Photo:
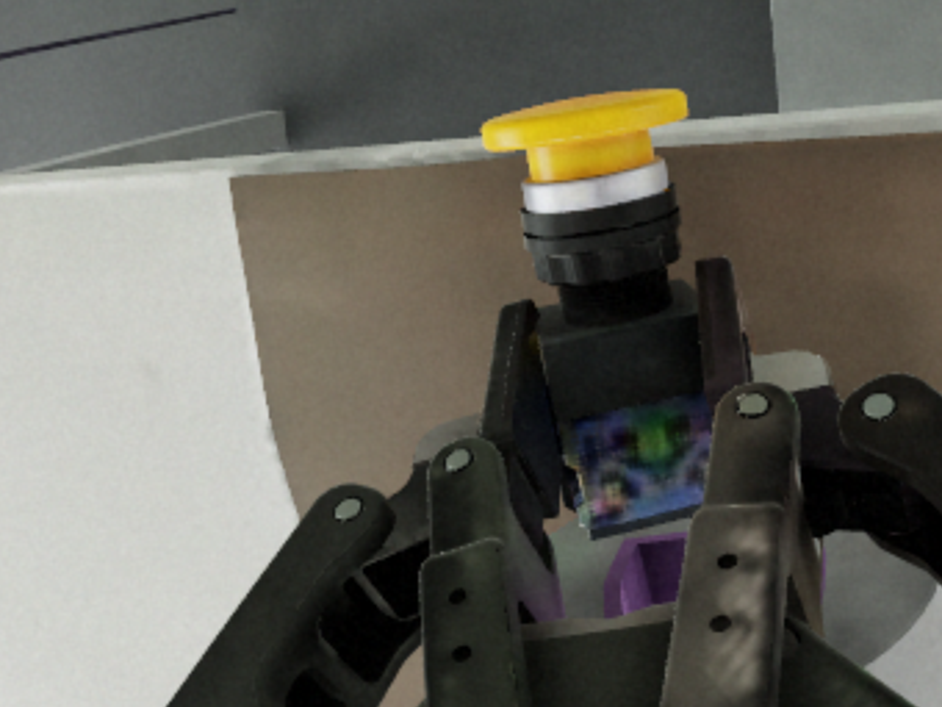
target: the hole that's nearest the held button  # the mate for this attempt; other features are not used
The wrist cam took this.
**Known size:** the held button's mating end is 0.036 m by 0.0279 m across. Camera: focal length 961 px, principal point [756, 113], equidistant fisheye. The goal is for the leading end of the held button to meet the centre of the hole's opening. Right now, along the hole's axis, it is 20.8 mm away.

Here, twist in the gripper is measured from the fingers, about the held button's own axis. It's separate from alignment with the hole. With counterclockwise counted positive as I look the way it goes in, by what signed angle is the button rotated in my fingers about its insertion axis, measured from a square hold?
17°

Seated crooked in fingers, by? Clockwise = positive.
-17°

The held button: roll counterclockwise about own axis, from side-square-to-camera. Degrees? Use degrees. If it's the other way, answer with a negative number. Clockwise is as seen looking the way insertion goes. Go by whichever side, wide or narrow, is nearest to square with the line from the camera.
+7

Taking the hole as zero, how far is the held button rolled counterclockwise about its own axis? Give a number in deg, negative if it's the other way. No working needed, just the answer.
+16

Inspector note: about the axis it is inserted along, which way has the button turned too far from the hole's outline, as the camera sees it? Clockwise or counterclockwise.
counterclockwise

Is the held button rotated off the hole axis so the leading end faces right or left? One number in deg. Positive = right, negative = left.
-1

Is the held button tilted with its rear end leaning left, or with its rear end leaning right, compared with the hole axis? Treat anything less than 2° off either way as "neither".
neither
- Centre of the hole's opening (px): [713, 571]
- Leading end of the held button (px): [655, 493]
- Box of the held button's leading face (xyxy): [561, 447, 759, 544]
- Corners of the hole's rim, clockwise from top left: [627, 544], [802, 519], [814, 598], [613, 624]
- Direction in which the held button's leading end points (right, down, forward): [0.15, 0.99, 0.08]
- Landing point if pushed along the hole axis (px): [675, 578]
